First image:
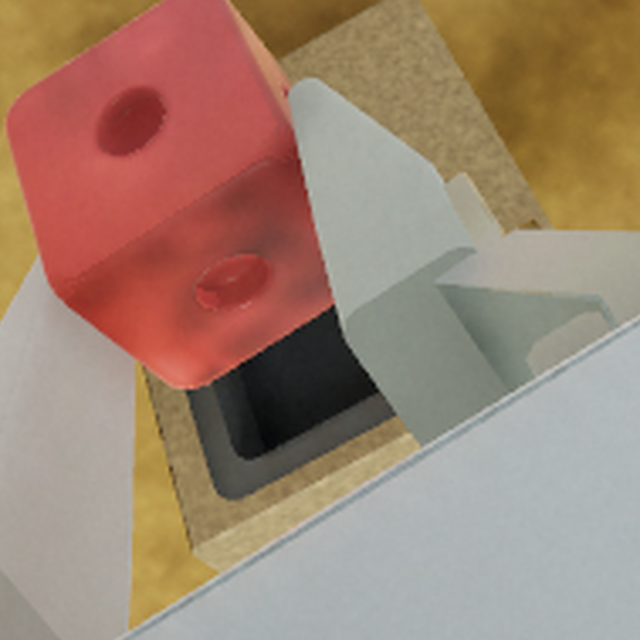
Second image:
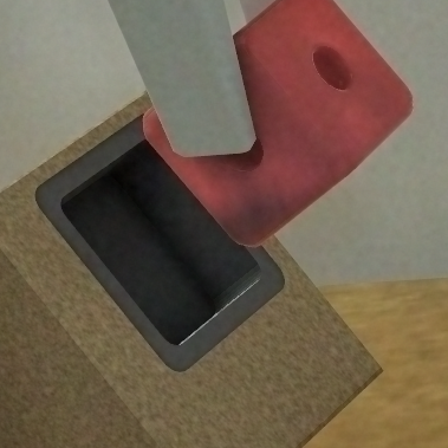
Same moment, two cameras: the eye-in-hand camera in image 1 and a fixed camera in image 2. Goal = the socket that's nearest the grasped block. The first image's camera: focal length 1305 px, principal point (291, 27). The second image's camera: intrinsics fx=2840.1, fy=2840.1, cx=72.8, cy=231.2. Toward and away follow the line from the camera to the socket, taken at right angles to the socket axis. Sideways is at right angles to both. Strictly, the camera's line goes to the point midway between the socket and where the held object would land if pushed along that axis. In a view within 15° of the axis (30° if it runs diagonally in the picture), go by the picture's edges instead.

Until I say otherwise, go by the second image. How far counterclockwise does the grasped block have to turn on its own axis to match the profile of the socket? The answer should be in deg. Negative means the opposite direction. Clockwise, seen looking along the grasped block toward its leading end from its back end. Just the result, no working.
-3
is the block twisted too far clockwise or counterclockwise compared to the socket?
counterclockwise
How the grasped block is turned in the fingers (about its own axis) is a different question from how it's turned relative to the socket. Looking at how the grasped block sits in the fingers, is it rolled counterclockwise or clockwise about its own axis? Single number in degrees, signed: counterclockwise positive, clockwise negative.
0
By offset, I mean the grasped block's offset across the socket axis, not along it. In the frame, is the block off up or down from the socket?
up
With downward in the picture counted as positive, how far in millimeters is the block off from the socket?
-4.3 mm
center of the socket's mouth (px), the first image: (309, 305)
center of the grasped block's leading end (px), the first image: (251, 245)
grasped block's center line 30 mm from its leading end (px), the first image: (141, 133)
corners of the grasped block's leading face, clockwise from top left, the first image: (123, 223), (309, 104), (398, 272), (187, 404)
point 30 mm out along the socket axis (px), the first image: (224, 210)
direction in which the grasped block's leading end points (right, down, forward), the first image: [0.42, 0.57, 0.70]
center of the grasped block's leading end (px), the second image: (224, 159)
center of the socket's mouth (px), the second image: (163, 239)
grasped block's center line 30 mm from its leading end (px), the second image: (323, 76)
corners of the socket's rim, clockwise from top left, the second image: (54, 202), (152, 133), (266, 273), (173, 350)
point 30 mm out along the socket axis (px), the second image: (254, 163)
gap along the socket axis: 25.7 mm
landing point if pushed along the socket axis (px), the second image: (147, 224)
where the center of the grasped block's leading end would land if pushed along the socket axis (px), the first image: (323, 325)
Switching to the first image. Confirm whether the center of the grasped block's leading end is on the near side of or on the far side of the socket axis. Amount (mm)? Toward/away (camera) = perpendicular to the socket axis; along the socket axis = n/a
near side, 4.3 mm
